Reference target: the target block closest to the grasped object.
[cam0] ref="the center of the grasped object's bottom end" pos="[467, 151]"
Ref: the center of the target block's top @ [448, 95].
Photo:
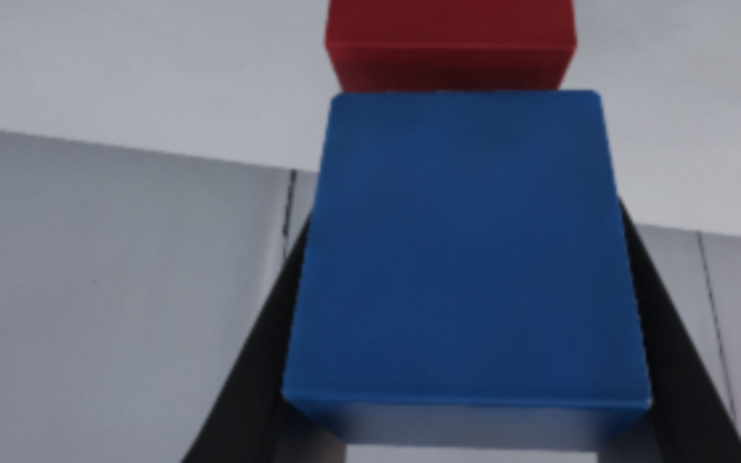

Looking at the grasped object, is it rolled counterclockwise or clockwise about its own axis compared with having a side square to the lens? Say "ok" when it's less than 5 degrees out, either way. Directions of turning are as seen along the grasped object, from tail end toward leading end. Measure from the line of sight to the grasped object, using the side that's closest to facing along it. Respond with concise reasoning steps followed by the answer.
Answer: Across its leading end, its midline runs from [351, 152] to [585, 151]
Square to the camera, that would run from [351, 150] to [585, 152]
So it's rolled about 2° counterclockwise
Final answer: ok

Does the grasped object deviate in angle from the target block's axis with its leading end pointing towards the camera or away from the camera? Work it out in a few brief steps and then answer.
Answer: If it were straight, the grasped object would be seen about 74° from end-on
It's seen about 63° from end-on
Its tail end leans 74 - 63 = 11° towards the camera, so its leading end points away from the camera
Final answer: Away

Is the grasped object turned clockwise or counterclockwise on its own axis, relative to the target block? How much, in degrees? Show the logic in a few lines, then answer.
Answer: Across its leading end, its midline runs from [351, 152] to [585, 151]
Matched to the target block, that would run from [350, 148] to [584, 155]
So it's rolled about 4° counterclockwise
Final answer: 4 degrees counterclockwise

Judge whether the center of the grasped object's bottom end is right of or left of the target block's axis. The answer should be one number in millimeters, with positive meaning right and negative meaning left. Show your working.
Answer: Leading end at [467, 151], target block at [448, 95]
Gap along the axis ≈ 7.3 mm
Pushed straight on, it lands at [466, 96]
Its miss has a component of 18.2 px right
Scale that way ≈ 7.6 px/mm
Offset = 18.2 / 7.6 = 2.4 mm
Final answer: 2.4

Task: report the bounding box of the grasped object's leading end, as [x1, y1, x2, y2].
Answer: [329, 86, 600, 200]

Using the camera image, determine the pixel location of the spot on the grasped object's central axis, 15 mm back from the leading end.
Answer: [467, 277]

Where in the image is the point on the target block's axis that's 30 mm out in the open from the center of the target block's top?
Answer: [446, 361]

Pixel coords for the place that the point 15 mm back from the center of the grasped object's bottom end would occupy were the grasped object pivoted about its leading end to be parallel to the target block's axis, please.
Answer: [468, 283]

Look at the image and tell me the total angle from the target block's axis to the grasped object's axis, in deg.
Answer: 12
